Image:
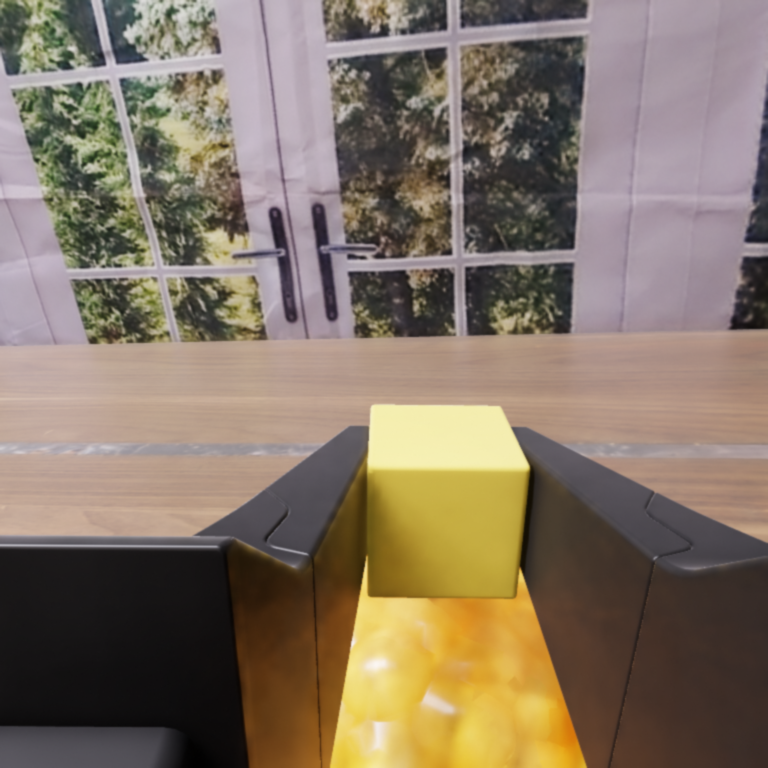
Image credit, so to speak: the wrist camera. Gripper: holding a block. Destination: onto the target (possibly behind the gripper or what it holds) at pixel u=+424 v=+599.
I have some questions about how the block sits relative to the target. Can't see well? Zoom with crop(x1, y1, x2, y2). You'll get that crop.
crop(290, 360, 640, 710)
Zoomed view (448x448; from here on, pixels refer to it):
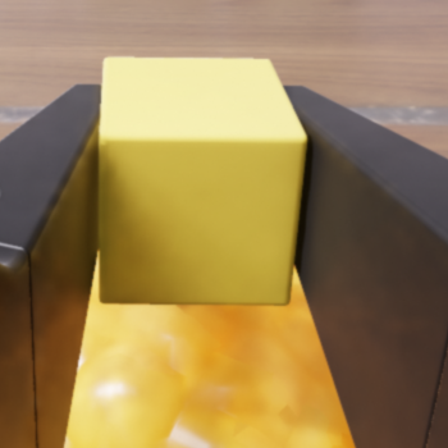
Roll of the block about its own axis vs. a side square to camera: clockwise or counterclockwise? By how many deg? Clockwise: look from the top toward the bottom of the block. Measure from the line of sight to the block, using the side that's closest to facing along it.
6° counterclockwise
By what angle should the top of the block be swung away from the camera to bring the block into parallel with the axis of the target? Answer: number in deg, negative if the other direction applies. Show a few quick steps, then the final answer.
If it were straight, the block would be seen about 52° from end-on
It's seen about 54° from end-on
Its top leans 54 - 52 = 2° away from the camera, so its bottom points toward the camera
Answer: -2
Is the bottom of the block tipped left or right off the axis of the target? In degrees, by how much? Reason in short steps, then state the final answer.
Bottom at (187, 248)
20 mm back along its center line: (193, 122)
If it were straight, that would be at (181, 124)
The difference has a component of 12.4 px right
At about 7.5 px/mm, that's 12.4 / 7.5 = 1.7 mm
Its top leans asin(1.7 / 20) = 5° that way, so its bottom points left
Answer: 5° left
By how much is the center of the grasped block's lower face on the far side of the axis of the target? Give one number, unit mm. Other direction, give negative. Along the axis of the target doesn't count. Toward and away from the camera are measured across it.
-6.7
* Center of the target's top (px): (171, 306)
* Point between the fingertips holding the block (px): (174, 120)
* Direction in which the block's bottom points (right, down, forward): [-0.01, 0.94, 0.35]
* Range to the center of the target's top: 12.9 cm
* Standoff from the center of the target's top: 16.4 mm
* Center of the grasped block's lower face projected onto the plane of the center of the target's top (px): (191, 337)
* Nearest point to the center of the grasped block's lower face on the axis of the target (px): (166, 220)
